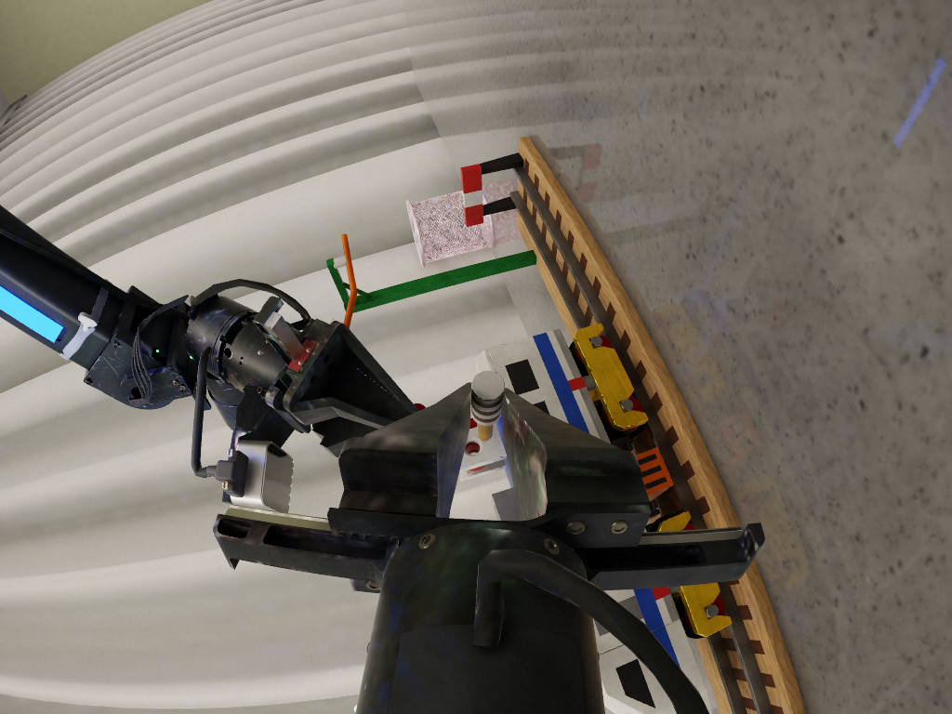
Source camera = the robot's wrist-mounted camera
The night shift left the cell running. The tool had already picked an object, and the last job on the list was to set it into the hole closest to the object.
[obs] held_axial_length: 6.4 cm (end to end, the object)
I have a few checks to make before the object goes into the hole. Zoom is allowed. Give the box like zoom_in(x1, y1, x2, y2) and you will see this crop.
zoom_in(430, 390, 530, 490)
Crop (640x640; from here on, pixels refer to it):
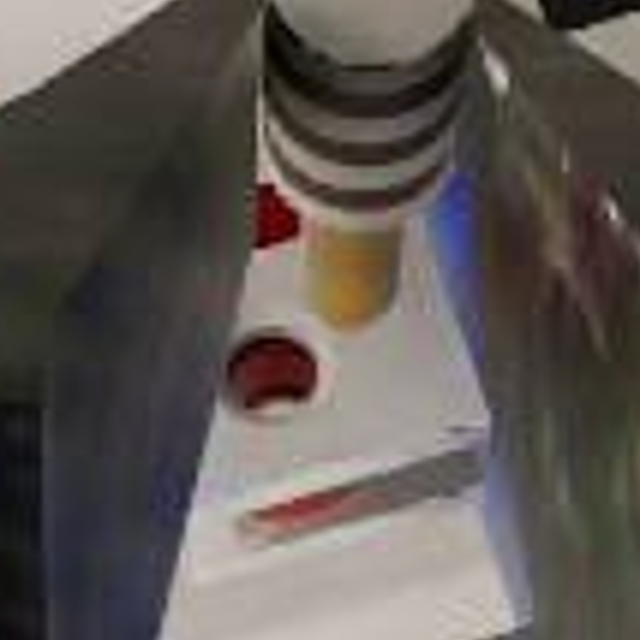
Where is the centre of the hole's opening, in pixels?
(270, 365)
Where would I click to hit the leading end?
(347, 315)
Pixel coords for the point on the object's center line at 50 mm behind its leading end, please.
(365, 60)
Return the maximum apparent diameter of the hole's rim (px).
114 px
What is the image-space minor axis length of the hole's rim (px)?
104 px
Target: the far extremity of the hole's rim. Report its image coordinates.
(268, 312)
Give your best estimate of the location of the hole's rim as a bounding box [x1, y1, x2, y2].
[213, 313, 327, 418]
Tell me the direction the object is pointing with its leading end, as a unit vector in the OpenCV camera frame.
[-0.01, 0.51, 0.86]
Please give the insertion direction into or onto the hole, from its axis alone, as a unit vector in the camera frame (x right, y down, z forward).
[0.02, 0.49, 0.87]
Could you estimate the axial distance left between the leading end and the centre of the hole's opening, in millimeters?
19 mm
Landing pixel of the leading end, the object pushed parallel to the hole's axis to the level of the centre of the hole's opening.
(347, 386)
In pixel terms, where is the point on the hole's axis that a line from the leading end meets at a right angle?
(264, 293)
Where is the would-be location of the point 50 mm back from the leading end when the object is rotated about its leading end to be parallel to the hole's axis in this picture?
(345, 70)
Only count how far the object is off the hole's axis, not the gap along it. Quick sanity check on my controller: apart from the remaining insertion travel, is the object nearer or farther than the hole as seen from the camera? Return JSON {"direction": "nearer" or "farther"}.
{"direction": "nearer"}
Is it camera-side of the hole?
Yes.
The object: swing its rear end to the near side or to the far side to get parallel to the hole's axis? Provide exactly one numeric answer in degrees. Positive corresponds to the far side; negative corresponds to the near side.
-1
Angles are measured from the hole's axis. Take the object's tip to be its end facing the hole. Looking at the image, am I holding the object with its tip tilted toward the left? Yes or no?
Yes
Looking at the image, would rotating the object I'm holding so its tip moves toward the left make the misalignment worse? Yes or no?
Yes
